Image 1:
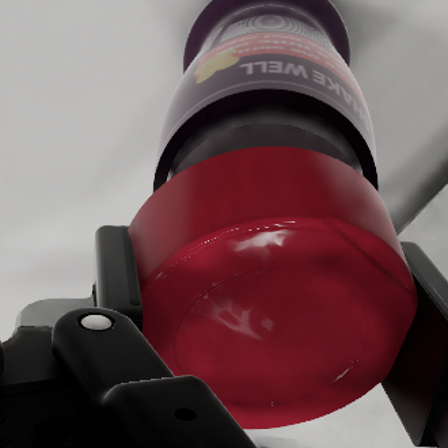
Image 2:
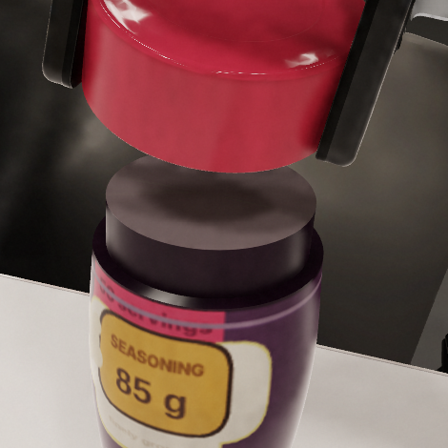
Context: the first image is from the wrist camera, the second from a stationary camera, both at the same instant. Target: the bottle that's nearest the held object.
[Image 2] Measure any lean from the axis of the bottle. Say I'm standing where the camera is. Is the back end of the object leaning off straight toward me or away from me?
Toward
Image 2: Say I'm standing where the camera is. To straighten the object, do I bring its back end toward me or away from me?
Away
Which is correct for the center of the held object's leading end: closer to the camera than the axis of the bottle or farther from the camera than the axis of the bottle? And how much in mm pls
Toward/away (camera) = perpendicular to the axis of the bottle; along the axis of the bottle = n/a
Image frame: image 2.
Farther, 3 mm
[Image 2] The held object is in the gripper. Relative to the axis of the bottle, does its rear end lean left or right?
Right
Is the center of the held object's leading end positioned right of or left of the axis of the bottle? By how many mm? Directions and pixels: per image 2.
Left, 1 mm
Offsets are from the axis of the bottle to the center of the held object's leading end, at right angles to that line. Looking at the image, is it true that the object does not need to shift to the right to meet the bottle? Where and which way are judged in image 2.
No
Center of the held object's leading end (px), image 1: x=254, y=261
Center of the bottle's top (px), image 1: x=262, y=222
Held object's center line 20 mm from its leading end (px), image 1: x=269, y=337
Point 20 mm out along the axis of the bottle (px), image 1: x=261, y=271
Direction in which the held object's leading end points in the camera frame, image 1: [-0.02, -0.73, 0.68]
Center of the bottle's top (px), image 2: x=209, y=193
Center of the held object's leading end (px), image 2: x=210, y=88
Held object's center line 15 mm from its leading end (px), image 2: x=225, y=19
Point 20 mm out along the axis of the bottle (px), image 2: x=215, y=101
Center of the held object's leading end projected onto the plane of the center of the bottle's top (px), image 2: x=204, y=186
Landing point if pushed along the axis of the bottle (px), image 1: x=255, y=210
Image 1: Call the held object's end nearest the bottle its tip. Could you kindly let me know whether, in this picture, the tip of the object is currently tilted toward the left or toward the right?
The tip is tilted toward the left.
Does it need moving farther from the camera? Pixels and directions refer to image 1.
Yes.
